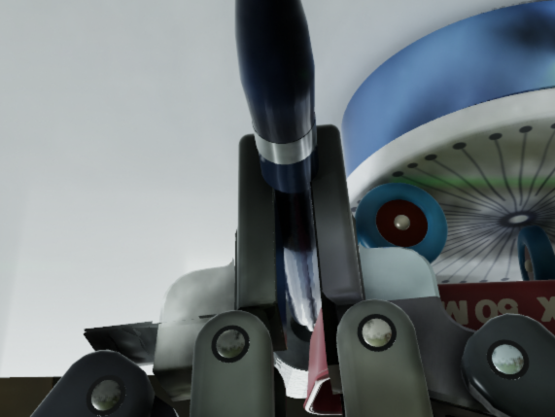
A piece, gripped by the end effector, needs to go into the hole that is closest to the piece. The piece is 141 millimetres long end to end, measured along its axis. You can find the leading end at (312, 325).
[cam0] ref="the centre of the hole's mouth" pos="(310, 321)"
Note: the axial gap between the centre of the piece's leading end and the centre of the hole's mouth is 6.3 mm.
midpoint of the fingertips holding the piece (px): (291, 157)
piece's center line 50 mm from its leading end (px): (301, 244)
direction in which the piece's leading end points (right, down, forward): [0.06, 0.59, 0.80]
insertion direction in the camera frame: [-0.08, 0.54, 0.84]
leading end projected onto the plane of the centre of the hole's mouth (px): (310, 332)
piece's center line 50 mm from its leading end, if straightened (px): (333, 257)
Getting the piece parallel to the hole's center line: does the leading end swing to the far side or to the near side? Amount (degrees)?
far side, 1°
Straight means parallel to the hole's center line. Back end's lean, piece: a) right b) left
b
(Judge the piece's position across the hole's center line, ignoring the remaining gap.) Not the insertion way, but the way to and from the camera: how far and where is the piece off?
2.9 mm too close to the camera
